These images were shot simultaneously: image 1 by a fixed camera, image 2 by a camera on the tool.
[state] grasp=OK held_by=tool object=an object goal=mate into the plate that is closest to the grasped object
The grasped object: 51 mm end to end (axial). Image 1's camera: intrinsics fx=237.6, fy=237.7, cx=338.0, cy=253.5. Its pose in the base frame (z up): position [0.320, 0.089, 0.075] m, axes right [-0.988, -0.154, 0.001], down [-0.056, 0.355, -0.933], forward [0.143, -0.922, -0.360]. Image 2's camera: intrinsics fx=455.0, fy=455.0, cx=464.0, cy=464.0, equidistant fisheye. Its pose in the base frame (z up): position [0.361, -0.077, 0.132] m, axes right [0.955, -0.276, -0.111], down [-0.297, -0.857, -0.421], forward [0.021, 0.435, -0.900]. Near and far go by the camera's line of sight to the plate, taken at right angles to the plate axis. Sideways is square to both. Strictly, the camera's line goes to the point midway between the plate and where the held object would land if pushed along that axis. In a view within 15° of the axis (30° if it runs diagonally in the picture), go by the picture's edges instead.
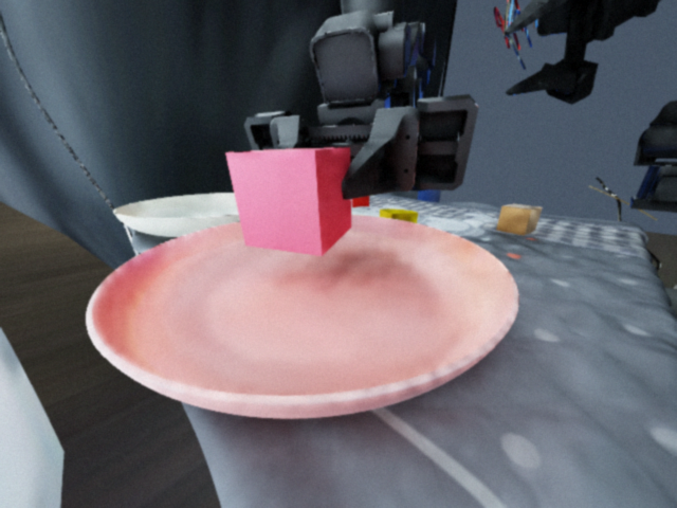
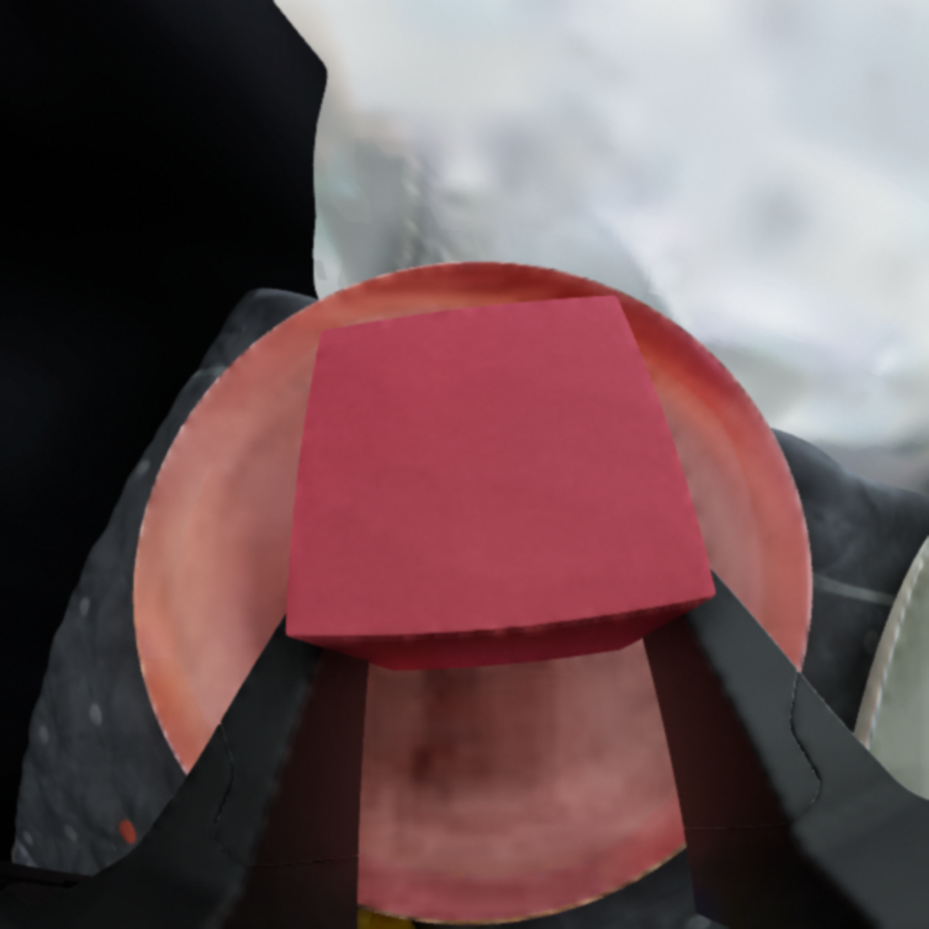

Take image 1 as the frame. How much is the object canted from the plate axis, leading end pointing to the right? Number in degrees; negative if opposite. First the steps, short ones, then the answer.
Leading end at (302, 236)
50 mm back along its center line: (294, 151)
If it were straight, that would be at (298, 151)
The difference has a component of 3.7 px to the left
At about 1.81 px/mm, that's 3.7 / 1.81 = 2.0 mm
Its rear end leans asin(2.0 / 50) = 2° that way, so its leading end points to the right
=> 2

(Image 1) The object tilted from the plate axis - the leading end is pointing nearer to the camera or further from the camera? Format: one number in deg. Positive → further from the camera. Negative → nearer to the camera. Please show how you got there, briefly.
If it were straight, the object would be seen about 73° from end-on
It's seen about 70° from end-on
Its rear end leans 73 - 70 = 3° nearer to the camera, so its leading end points further from the camera
=> 3

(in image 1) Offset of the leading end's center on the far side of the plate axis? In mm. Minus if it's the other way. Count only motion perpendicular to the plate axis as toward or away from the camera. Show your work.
Image 1: leading end at (302, 236), plate at (317, 247)
Image 2: leading end at (497, 556), plate at (439, 536)
Let g be the gap along the axis, d the offset away from image 1's camera, and s the offset to the right in image 1
s ≈ -8.6 mm
In image 1 it looks 7.4 mm out along the axis: 0.94 g + 0.33 d + 0.01 s = 7.4
In image 2 it looks -10.6 mm out along the axis: 0.32 g - 0.95 d - 0.03 s = -10.6
Solving: g = 3.5 mm, d = 12.6 mm
=> 12.6
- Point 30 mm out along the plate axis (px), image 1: (315, 196)
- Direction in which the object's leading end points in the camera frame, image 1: [0.03, 0.91, 0.42]
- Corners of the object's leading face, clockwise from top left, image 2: (391, 472), (586, 451), (622, 649), (392, 671)
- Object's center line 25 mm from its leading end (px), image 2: (491, 513)
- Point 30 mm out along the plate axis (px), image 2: (412, 490)
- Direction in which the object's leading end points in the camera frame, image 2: [0.11, 0.49, 0.87]
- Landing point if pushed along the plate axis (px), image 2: (498, 559)
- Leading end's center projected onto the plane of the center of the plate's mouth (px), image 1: (303, 241)
